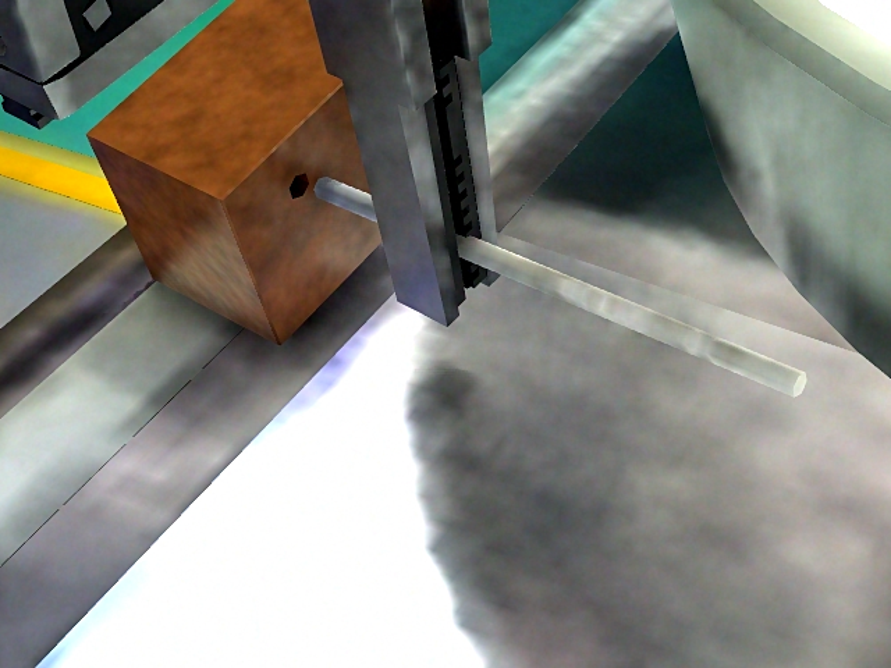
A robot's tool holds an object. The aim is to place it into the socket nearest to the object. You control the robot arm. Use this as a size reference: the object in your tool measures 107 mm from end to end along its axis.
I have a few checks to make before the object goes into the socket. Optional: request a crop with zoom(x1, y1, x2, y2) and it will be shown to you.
zoom(240, 90, 390, 240)
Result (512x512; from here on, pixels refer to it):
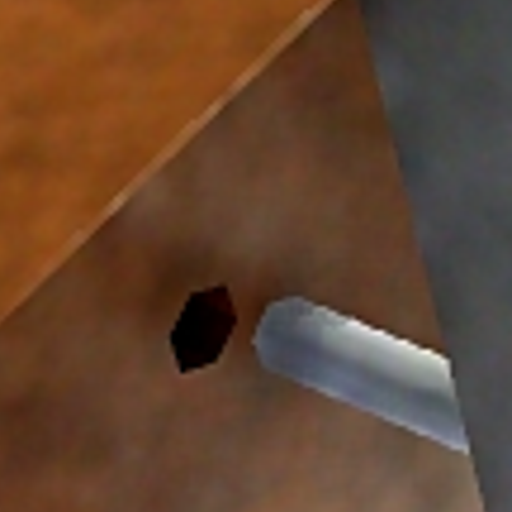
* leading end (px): (279, 332)
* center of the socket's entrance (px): (203, 328)
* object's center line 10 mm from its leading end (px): (408, 385)
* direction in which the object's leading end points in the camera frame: [-0.76, -0.34, 0.56]
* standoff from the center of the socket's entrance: 0.3 mm
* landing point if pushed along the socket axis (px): (276, 330)
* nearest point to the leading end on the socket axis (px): (207, 330)
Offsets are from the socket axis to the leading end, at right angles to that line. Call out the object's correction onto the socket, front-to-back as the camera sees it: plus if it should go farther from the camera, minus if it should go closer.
-6.2 mm
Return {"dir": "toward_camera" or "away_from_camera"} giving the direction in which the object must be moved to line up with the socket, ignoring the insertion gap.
{"dir": "toward_camera"}
